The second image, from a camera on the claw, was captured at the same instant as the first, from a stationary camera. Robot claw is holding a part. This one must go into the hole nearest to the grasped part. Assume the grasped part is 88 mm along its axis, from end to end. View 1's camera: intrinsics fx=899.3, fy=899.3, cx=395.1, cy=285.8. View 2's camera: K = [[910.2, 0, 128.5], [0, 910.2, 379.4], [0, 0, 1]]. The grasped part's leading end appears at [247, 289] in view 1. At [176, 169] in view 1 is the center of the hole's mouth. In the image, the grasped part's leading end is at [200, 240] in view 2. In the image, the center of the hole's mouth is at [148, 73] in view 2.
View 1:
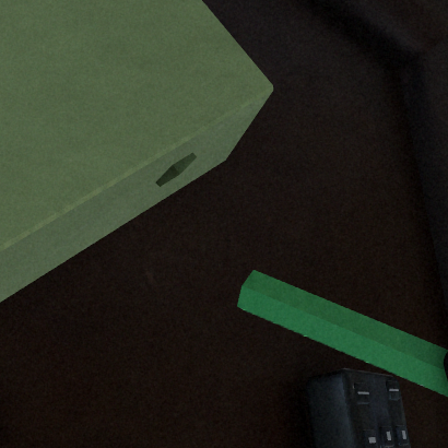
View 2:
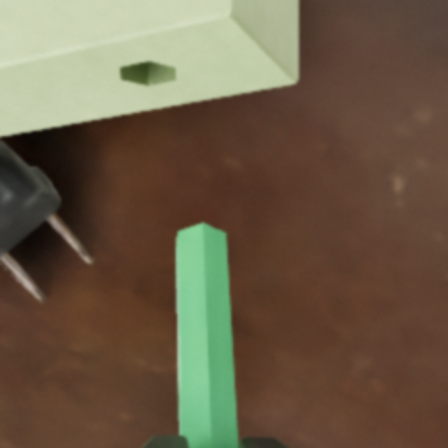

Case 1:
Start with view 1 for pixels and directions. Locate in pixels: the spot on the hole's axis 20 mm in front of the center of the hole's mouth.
[259, 267]
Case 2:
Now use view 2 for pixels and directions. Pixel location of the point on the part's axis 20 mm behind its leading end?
[204, 354]
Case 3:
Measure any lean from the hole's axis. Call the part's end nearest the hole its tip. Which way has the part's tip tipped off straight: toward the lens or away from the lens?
Away from the lens, by 31°.
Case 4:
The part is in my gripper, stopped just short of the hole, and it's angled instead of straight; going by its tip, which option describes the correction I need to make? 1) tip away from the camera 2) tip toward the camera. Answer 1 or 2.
2
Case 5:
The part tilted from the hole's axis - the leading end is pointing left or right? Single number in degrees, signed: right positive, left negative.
-1
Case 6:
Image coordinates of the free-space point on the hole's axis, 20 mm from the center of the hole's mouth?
[146, 220]
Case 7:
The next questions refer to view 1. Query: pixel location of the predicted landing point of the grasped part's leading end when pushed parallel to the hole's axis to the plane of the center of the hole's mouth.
[168, 195]
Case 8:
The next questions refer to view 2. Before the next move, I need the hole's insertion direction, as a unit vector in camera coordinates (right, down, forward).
[0.01, -1.00, 0.05]
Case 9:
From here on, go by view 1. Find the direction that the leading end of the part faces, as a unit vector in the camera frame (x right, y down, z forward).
[-0.91, -0.37, 0.19]
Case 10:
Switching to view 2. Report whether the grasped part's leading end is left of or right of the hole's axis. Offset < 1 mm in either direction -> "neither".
right
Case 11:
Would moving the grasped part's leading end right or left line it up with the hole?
left
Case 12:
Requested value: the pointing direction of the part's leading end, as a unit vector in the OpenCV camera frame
[0.02, -0.83, 0.55]
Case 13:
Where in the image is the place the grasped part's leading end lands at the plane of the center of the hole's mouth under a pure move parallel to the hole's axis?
[201, 98]
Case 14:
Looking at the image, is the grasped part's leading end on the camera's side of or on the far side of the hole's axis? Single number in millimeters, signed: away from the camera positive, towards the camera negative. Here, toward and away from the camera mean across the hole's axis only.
9.5
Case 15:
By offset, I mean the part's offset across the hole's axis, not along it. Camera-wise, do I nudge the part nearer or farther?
nearer
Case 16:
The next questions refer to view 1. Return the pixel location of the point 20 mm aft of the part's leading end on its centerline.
[354, 334]
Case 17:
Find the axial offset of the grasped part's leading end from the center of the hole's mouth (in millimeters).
20.8
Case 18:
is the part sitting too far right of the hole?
no
